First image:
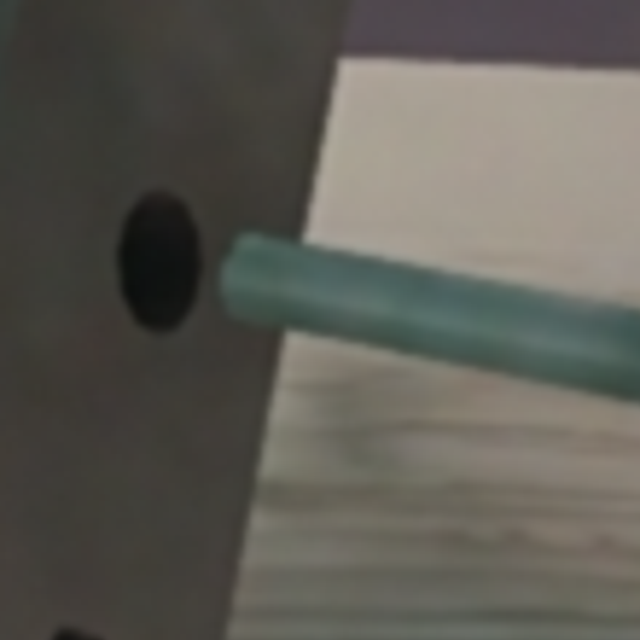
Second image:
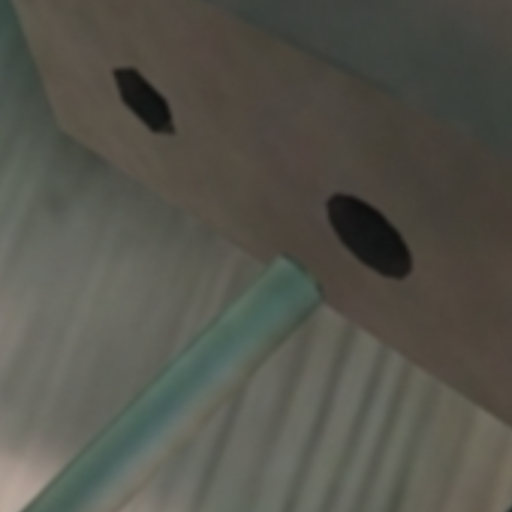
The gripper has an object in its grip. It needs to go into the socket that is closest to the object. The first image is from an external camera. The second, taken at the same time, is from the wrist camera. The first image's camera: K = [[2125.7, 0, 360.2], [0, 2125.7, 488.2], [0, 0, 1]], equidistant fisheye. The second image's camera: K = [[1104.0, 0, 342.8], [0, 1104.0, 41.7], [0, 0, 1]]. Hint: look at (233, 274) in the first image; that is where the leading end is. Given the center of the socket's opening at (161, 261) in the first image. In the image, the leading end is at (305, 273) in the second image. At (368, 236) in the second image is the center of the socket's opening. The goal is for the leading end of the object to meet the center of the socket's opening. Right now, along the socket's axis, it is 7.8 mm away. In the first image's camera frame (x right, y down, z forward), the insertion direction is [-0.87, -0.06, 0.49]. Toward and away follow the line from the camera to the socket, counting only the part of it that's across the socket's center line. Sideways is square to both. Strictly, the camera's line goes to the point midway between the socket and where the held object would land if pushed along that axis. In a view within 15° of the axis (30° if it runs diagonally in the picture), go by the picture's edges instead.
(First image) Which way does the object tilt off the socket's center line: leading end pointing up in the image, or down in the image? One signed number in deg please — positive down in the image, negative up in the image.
-10

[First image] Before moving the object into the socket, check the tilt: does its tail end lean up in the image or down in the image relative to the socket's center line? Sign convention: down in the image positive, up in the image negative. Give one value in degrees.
10

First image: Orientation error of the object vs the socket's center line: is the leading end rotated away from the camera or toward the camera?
Toward

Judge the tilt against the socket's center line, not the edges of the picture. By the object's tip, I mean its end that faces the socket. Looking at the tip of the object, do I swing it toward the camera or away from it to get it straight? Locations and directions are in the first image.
Away

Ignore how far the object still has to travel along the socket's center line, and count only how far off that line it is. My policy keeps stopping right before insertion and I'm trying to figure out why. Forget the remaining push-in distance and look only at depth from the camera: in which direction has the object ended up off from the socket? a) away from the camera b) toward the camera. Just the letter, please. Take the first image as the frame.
b

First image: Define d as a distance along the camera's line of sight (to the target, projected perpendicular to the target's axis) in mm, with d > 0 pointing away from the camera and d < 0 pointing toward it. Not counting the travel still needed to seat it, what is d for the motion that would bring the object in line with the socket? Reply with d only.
1.7
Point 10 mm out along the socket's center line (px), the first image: (272, 261)
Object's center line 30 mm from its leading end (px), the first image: (624, 353)
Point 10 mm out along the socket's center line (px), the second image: (303, 304)
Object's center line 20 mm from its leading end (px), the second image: (150, 430)
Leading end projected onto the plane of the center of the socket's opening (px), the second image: (355, 221)
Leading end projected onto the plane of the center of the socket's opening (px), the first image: (147, 274)
